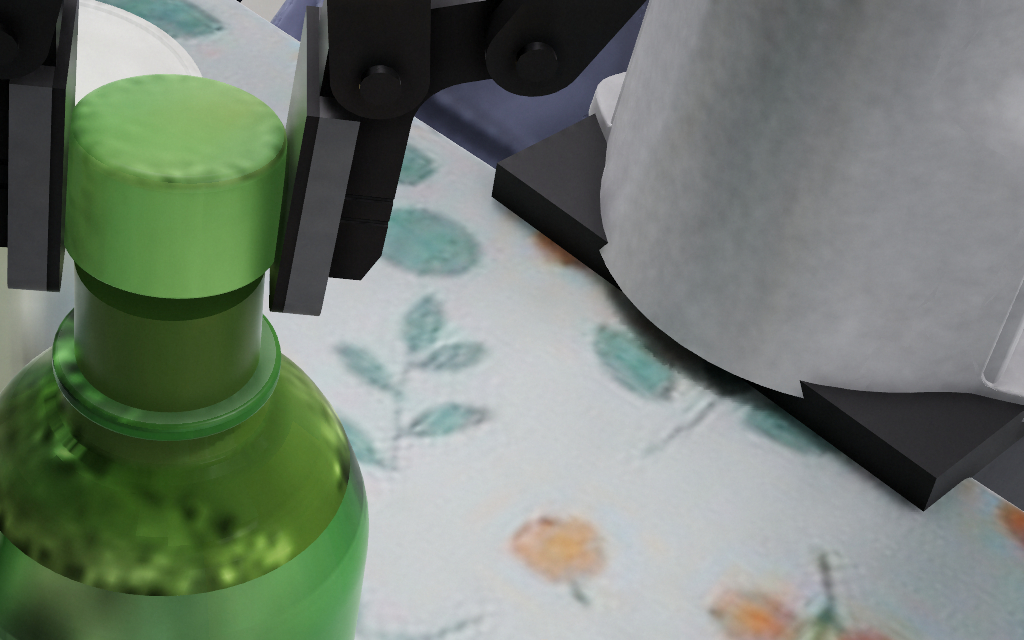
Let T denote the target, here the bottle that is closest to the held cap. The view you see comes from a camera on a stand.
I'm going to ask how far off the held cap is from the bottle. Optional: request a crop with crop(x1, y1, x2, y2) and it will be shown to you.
crop(20, 110, 330, 420)
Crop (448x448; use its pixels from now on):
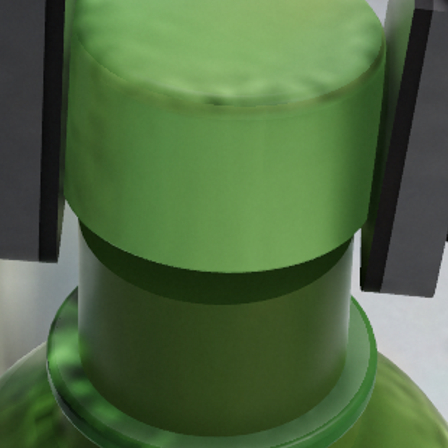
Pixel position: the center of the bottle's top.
[217, 213]
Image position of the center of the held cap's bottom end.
[219, 184]
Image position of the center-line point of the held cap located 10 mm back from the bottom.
[224, 94]
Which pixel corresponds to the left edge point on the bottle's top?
[77, 207]
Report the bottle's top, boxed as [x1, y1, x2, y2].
[78, 127, 355, 304]
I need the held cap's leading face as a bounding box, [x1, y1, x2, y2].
[61, 100, 374, 274]
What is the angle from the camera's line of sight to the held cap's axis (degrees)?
56
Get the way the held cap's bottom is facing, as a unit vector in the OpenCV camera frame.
[-0.15, 0.81, 0.57]
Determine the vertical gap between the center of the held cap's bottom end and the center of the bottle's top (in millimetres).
3.7
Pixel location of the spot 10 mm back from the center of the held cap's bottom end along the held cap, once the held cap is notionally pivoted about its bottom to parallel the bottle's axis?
[222, 100]
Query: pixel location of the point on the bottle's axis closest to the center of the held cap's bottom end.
[219, 183]
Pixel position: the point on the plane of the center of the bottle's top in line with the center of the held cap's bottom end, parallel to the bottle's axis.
[218, 213]
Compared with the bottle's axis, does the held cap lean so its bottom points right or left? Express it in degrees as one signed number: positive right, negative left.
-1
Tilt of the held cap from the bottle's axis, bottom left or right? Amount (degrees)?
1 degree left
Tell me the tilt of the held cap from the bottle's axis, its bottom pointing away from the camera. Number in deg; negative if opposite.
-6
